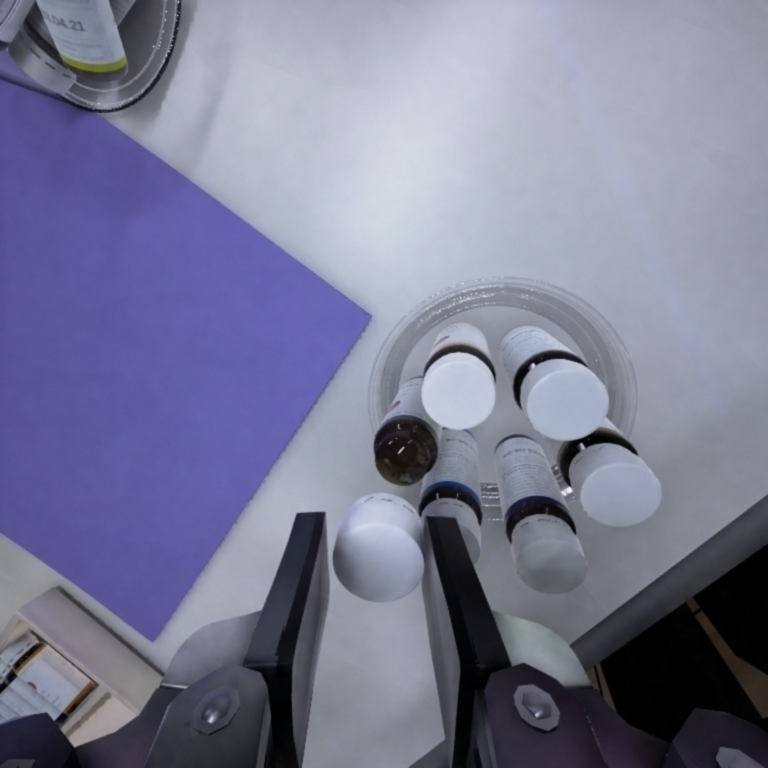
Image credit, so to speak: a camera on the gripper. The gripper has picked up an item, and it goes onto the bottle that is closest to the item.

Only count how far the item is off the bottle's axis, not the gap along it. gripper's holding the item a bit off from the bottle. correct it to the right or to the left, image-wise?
to the left

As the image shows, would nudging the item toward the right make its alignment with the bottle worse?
Yes

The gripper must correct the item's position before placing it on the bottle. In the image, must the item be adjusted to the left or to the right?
To the left

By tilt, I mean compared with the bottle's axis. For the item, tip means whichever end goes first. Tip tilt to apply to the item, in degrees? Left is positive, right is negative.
-6.7°

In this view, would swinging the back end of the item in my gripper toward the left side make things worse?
No

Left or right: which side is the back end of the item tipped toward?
Right

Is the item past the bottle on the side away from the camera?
Yes

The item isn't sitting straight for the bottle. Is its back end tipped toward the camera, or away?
Toward

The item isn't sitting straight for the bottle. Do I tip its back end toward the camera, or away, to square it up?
Away
